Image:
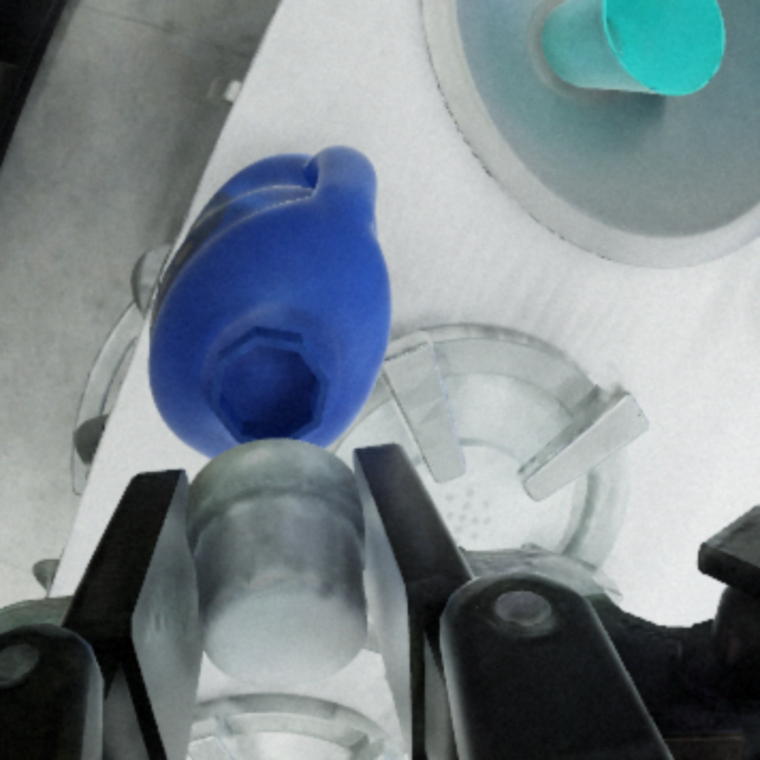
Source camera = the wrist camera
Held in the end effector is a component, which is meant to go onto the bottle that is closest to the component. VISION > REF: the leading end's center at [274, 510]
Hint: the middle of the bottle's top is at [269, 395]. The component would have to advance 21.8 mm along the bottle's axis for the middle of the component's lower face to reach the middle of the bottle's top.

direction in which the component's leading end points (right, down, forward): [-0.04, -0.56, 0.82]
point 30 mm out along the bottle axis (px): [272, 479]
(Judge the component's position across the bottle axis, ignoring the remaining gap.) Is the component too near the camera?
No
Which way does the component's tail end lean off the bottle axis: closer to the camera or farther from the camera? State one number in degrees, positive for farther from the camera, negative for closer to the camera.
10
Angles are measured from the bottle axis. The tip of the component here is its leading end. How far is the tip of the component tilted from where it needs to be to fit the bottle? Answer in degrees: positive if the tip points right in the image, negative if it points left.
-2°
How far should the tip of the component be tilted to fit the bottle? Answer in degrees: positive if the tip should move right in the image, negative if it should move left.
+2°
